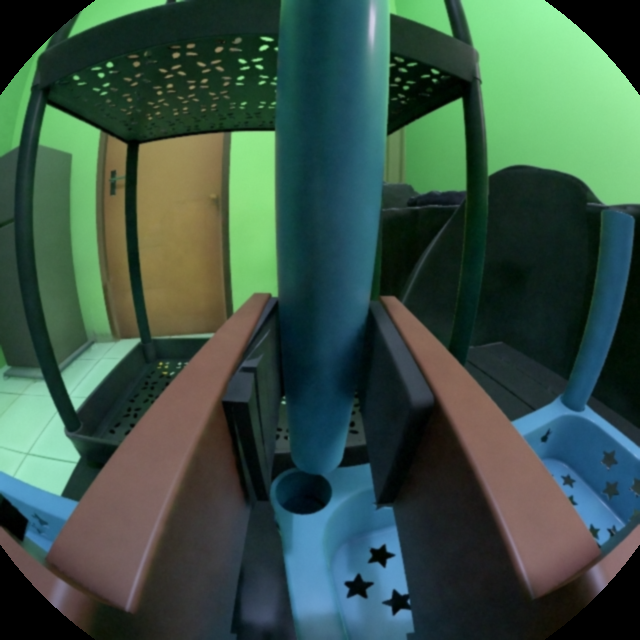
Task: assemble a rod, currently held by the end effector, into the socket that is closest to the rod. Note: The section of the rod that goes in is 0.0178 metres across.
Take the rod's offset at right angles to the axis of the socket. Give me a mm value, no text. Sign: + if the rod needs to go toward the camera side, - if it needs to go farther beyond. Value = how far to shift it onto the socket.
8.4
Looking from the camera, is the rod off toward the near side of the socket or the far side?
Far side
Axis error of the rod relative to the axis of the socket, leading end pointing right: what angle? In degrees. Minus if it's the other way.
-1
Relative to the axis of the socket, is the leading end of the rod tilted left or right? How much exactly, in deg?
1 degree left
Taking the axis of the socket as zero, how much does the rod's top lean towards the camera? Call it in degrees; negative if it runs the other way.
8
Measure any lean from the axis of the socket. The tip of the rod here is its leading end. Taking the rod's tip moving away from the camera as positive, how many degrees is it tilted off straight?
8°
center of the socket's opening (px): [303, 491]
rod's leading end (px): [316, 454]
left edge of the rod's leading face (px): [290, 454]
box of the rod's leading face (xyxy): [291, 434, 342, 476]
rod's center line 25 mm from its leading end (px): [319, 405]
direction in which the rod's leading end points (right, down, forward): [-0.03, 0.88, 0.46]
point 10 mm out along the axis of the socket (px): [302, 474]
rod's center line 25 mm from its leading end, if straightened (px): [317, 396]
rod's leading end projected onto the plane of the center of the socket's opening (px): [316, 472]
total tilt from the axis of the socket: 8 degrees
